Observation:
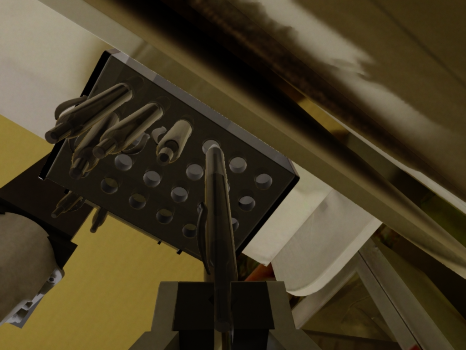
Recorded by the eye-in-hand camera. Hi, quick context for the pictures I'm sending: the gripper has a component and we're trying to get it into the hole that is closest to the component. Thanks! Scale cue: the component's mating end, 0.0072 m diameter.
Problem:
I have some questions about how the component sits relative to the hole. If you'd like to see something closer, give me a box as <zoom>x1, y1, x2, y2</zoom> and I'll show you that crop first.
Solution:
<zoom>160, 100, 260, 200</zoom>
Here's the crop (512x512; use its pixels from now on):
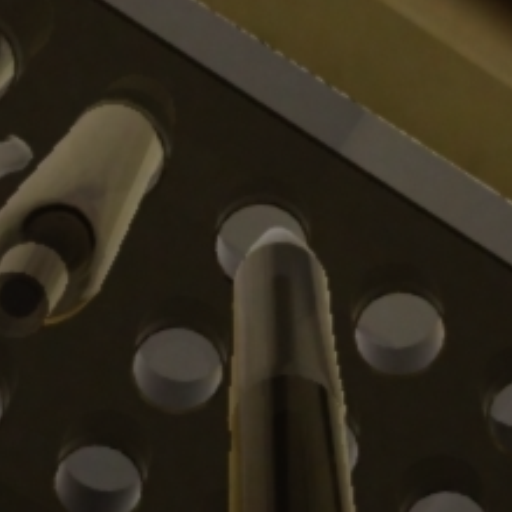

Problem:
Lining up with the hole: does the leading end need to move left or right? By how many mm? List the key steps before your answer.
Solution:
Leading end at (278,239), hole at (261,248)
Gap along the axis ≈ 2.0 mm
Pushed straight in, it lands at (278,234)
Its miss has a component of 16.3 px right
Scale that way ≈ 8.24 px/mm
Offset = 16.3 / 8.24 = 2.0 mm
Answer: left, 2.0 mm

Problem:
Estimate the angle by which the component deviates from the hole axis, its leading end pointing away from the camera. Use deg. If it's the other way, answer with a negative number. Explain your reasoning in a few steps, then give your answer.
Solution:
Leading end at (278,239)
50 mm back along its center line: (286,405)
If it were straight, that would be at (275,393)
The difference has a component of 11.4 px away from the camera
At about 9.67 px/mm, that's 11.4 / 9.67 = 1.2 mm
Its back end leans asin(1.2 / 50) = 1° that way, so its leading end points toward the camera
Answer: -1

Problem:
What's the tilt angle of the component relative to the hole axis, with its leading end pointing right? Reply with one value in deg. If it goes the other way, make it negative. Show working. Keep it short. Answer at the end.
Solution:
Leading end at (278,239)
50 mm back along its center line: (286,405)
If it were straight, that would be at (275,393)
The difference has a component of 11.0 px right
At about 10.5 px/mm, that's 11.0 / 10.5 = 1.0 mm
Its back end leans asin(1.0 / 50) = 1° that way, so its leading end points left
Answer: -1

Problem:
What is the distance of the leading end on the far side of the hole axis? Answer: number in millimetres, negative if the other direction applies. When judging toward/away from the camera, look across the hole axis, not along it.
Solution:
-1.8

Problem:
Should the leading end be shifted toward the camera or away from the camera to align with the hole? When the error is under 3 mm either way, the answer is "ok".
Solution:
ok

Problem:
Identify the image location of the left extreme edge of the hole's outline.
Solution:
(216,246)

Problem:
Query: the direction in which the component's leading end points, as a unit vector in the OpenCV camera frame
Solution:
[-0.06, -0.39, 0.92]

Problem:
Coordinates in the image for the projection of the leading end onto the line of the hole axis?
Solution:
(261,253)
